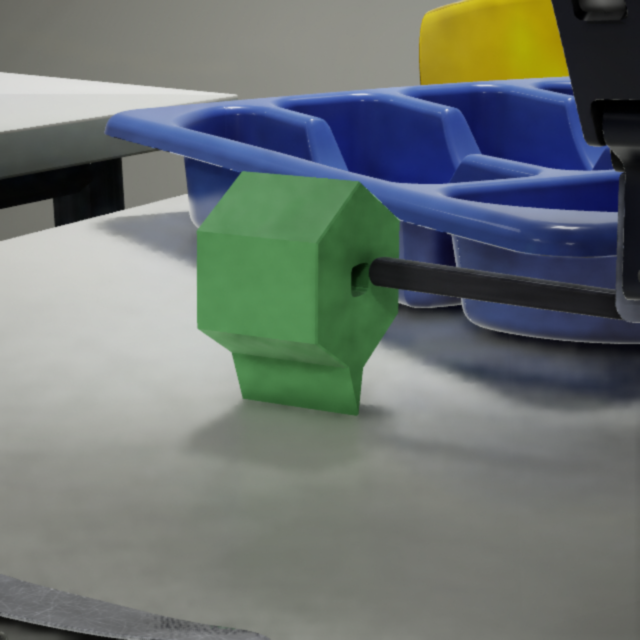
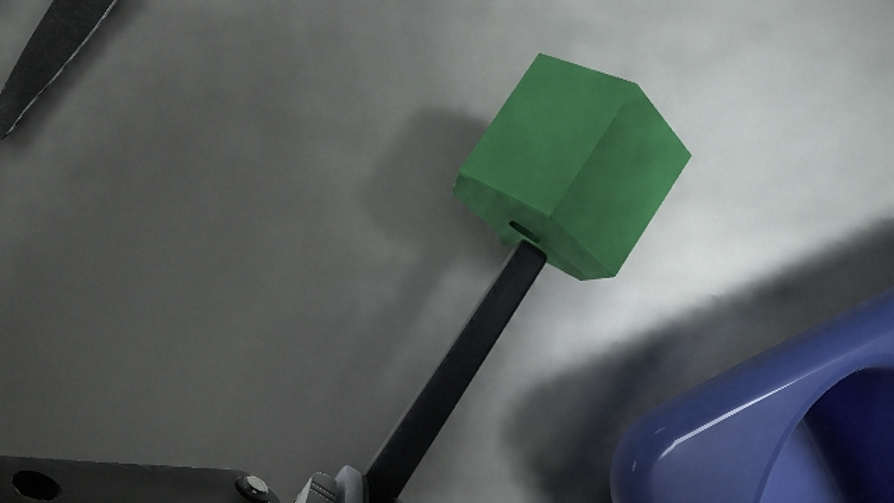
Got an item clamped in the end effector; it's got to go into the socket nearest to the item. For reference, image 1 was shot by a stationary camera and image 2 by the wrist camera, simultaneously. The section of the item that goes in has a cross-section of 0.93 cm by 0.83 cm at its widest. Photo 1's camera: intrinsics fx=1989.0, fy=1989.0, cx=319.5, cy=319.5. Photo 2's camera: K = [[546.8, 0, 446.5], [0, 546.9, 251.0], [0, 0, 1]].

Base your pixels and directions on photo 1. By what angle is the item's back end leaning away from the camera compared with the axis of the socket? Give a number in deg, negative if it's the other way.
1
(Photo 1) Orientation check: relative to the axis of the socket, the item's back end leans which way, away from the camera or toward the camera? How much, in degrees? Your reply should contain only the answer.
Away, 1°
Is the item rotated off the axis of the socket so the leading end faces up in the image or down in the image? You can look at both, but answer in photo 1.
Up
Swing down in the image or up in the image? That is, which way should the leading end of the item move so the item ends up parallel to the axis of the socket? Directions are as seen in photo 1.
Down
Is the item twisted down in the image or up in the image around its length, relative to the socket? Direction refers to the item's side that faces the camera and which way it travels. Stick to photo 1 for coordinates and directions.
Up
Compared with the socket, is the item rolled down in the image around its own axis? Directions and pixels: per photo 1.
No
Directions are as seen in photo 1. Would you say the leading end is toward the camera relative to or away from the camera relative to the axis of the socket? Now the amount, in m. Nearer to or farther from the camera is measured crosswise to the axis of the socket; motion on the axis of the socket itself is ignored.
Away, 0.0038 m
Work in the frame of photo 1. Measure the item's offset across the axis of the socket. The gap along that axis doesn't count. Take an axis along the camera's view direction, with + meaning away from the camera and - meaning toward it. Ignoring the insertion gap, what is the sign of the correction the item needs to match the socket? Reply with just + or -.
-
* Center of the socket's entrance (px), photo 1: (359, 279)
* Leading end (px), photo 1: (374, 270)
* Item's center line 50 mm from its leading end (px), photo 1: (536, 294)
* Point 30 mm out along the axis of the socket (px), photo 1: (455, 290)
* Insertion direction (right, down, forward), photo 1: [-0.87, -0.11, 0.48]
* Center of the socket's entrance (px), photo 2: (524, 232)
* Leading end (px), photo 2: (535, 246)
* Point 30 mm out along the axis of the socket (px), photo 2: (466, 321)
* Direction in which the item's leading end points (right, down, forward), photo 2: [0.55, -0.83, 0.06]
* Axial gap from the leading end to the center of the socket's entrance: 0.0022 m
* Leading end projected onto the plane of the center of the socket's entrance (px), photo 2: (539, 239)
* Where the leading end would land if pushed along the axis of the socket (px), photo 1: (367, 269)
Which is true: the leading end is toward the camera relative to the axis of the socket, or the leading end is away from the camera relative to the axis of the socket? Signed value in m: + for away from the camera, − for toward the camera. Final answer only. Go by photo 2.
-0.0018
